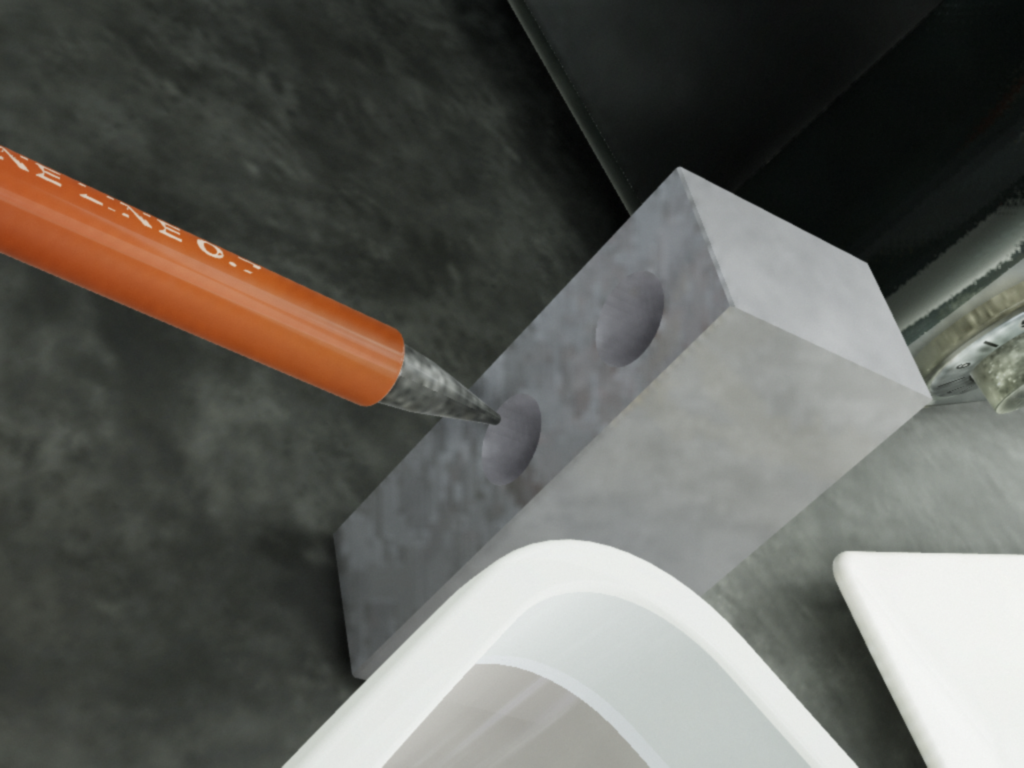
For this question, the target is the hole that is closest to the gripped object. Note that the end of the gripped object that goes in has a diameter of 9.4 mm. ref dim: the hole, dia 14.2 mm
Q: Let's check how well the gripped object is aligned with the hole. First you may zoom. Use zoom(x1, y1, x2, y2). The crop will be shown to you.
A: zoom(330, 250, 590, 510)
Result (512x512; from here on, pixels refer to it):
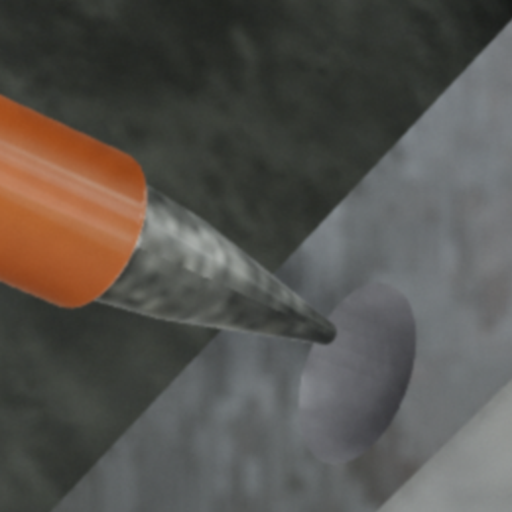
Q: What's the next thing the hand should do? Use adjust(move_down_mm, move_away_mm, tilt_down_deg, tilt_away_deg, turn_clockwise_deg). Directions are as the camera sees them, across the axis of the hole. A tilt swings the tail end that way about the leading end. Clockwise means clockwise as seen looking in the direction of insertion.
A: adjust(1.9, -3.1, 3, 1, 0)
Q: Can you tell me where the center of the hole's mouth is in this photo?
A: (356, 372)
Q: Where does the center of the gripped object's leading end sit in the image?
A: (333, 336)
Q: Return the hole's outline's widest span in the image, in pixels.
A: 189 px
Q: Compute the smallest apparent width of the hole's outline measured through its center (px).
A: 104 px
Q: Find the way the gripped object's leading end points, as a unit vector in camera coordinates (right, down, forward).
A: [0.75, 0.35, 0.56]
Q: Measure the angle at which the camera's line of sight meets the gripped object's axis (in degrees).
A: 56°
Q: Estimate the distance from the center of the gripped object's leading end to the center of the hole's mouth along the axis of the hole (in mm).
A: 1.1 mm
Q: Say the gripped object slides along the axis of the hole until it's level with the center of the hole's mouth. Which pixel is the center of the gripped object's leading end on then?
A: (344, 340)
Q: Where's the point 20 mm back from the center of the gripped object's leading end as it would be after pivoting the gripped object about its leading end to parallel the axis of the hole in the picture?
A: (115, 255)
